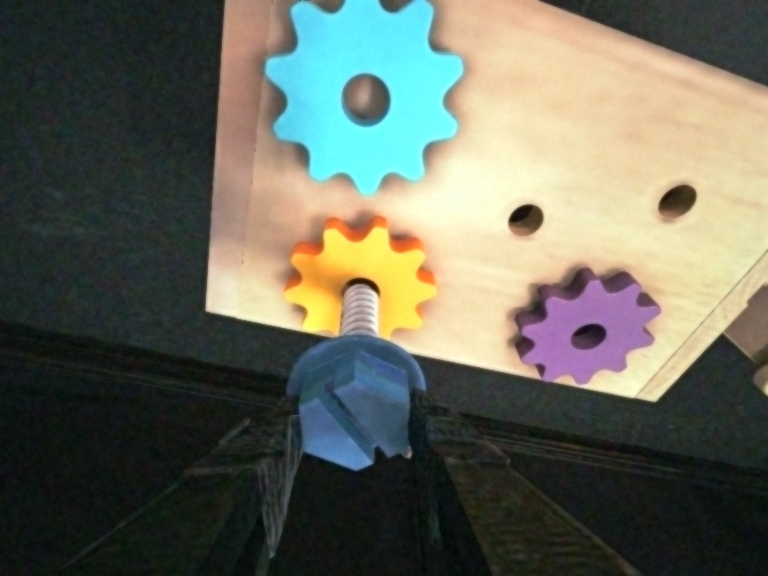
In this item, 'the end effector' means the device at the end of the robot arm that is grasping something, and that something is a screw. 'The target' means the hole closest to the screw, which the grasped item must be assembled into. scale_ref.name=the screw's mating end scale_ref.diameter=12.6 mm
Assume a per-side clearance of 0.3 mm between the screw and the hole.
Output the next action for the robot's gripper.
Tilt the screw's rear end 5 deg further from the camera, pivoting on its leading end. Then push it straight in.
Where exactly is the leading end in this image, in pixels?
[359, 297]
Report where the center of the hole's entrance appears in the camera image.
[360, 294]
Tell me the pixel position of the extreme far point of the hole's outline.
[360, 309]
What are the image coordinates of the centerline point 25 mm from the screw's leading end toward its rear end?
[357, 339]
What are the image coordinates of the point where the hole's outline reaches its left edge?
[341, 293]
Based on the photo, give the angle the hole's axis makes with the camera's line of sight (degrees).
35
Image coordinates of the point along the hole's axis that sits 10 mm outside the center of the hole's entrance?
[359, 311]
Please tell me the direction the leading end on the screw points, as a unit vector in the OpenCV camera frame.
[-0.03, -0.48, 0.88]
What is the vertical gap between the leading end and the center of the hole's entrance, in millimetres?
2.2
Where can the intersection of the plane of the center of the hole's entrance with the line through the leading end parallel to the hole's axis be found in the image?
[359, 293]
